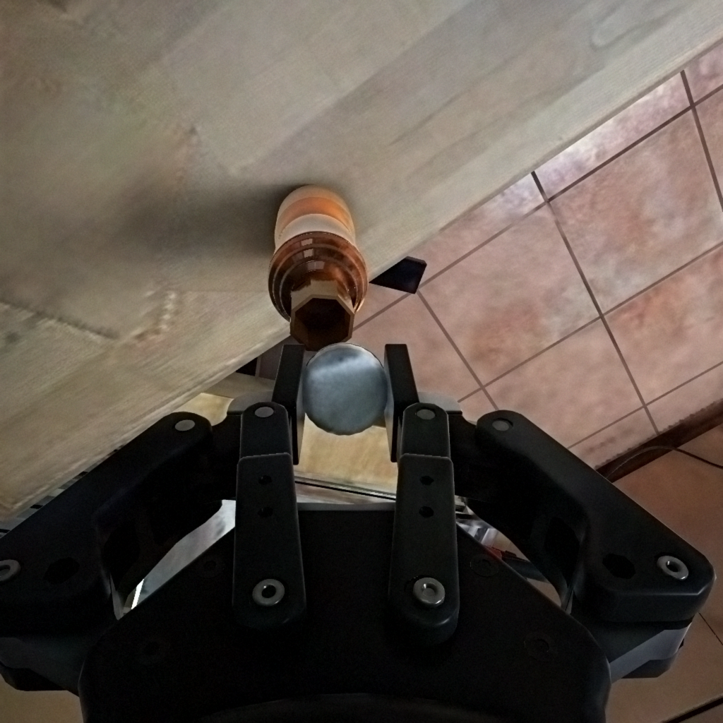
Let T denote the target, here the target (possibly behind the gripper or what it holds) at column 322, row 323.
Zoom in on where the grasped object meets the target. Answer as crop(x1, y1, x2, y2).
crop(240, 250, 460, 470)
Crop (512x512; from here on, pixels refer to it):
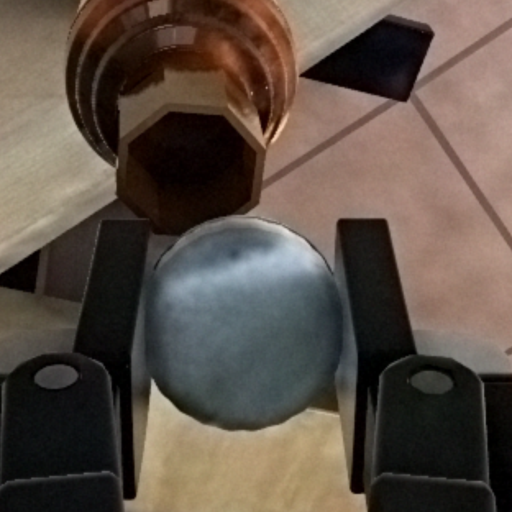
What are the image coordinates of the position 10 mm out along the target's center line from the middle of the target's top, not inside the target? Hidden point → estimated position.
[193, 201]
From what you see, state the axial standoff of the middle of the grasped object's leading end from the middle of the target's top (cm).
1.9 cm
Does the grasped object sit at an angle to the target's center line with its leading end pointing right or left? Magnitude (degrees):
Right, 1°
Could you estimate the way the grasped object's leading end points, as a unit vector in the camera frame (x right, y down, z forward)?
[-0.04, -0.07, 1.00]
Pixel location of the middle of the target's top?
[190, 172]
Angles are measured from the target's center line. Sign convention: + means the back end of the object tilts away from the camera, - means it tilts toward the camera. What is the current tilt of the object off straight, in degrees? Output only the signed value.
-26
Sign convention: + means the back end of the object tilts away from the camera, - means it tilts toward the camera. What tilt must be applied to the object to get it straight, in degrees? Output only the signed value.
+26
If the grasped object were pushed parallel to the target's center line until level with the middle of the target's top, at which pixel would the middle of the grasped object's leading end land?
[232, 253]
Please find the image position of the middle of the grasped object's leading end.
[241, 314]
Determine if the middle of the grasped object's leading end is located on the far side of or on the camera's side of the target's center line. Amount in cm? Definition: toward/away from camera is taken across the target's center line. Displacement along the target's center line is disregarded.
Far side, 1.5 cm
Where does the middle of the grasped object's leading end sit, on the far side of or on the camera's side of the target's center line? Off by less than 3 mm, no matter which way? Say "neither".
Far side
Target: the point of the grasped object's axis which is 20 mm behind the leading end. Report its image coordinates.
[243, 331]
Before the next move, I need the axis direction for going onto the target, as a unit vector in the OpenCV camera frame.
[-0.11, -0.49, 0.87]
